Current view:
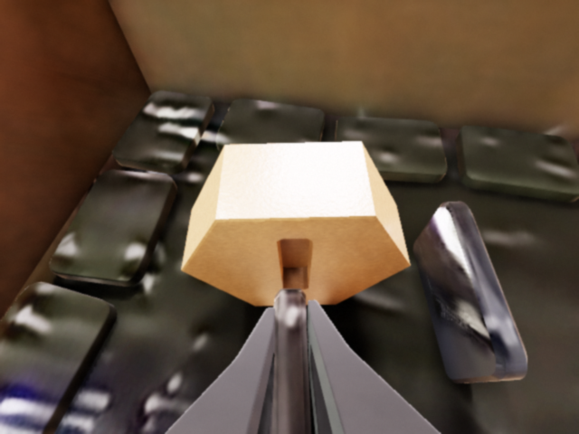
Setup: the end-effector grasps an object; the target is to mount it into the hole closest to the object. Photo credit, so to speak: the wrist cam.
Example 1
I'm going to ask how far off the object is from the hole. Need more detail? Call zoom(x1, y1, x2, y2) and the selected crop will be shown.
zoom(160, 174, 420, 434)
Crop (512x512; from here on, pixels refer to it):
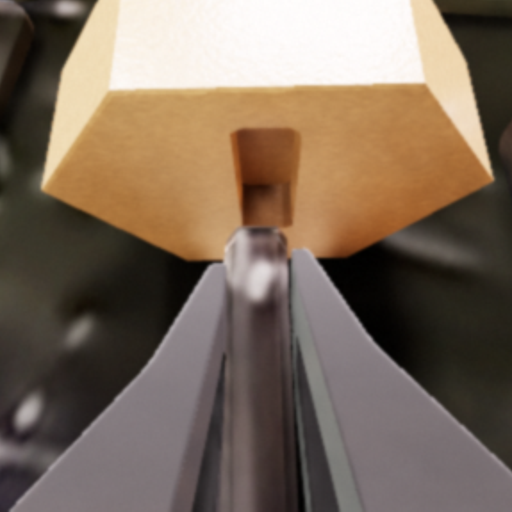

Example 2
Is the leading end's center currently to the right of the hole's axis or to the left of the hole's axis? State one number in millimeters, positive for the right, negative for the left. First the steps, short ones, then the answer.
Leading end at (258, 243), hole at (266, 187)
Gap along the axis ≈ 12.4 mm
Pushed straight in, it lands at (257, 192)
Its miss has a component of 9.1 px to the left
Scale that way ≈ 4.23 px/mm
Offset = 9.1 / 4.23 = 2.2 mm
So: -2.2

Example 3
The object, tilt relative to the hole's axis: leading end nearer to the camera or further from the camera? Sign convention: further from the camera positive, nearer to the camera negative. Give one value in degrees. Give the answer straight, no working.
-7

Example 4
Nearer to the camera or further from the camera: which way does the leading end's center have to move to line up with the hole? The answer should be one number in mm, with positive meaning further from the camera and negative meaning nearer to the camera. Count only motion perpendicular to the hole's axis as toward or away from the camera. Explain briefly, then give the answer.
Leading end at (258, 243), hole at (266, 187)
Gap along the axis ≈ 12.4 mm
Pushed straight in, it lands at (257, 192)
Its miss has a component of 4.2 px further from the camera
Scale that way ≈ 1.51 px/mm
Offset = 4.2 / 1.51 = 2.8 mm
So: -2.8
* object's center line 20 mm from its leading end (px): (260, 339)
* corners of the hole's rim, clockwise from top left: (229, 128), (304, 127), (292, 227), (241, 229)
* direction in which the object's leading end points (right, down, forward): [-0.02, -0.91, 0.41]
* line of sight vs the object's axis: 81 deg
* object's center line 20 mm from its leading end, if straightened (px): (260, 338)
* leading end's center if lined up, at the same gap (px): (268, 240)
